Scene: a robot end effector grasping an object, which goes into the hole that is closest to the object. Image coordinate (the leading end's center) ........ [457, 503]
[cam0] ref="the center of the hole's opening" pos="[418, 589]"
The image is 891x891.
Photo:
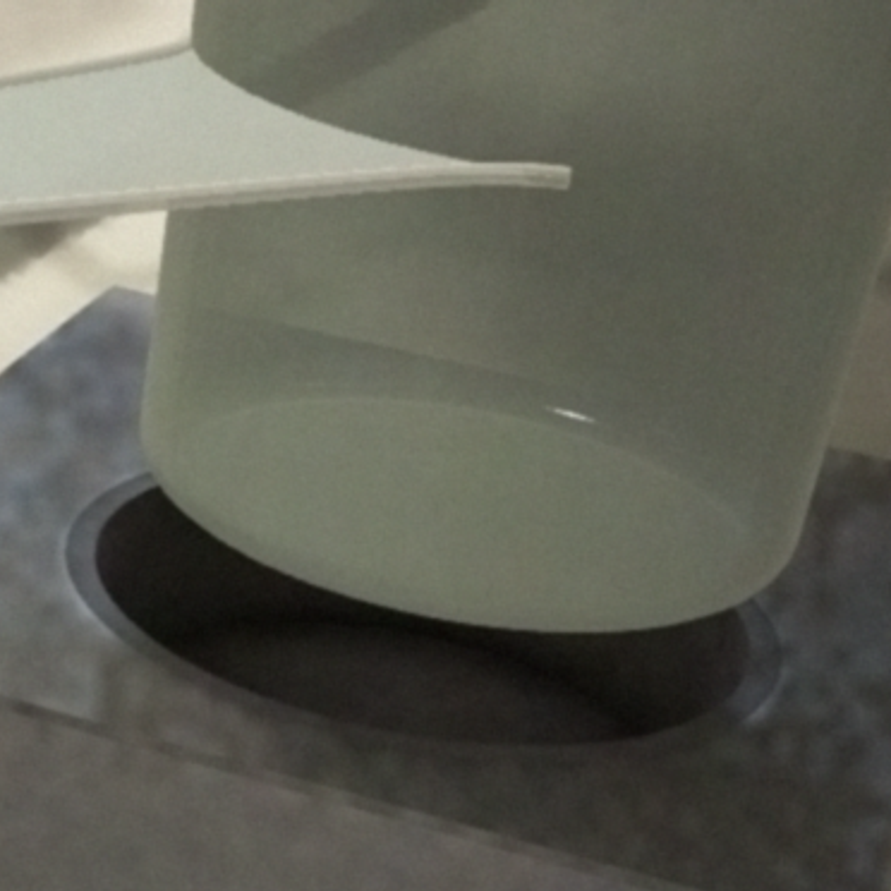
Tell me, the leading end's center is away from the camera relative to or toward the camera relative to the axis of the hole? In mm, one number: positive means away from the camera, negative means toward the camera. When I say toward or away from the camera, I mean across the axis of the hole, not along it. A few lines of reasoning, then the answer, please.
Leading end at [457, 503], hole at [418, 589]
Gap along the axis ≈ 7.6 mm
Pushed straight in, it lands at [437, 602]
Its miss has a component of 9.6 px toward the camera
Scale that way ≈ 5.63 px/mm
Offset = 9.6 / 5.63 = 1.7 mm
Final answer: -1.7

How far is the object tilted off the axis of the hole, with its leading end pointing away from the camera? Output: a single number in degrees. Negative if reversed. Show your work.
If it were straight, the object would be seen about 68° from end-on
It's seen about 69° from end-on
Its tail end leans 69 - 68 = 1° away from the camera, so its leading end points toward the camera
Final answer: -1
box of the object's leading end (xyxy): [142, 387, 780, 645]
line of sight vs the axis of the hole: 67°
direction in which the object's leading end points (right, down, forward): [-0.10, 0.87, 0.47]
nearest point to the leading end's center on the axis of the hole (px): [438, 491]
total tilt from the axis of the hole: 1°
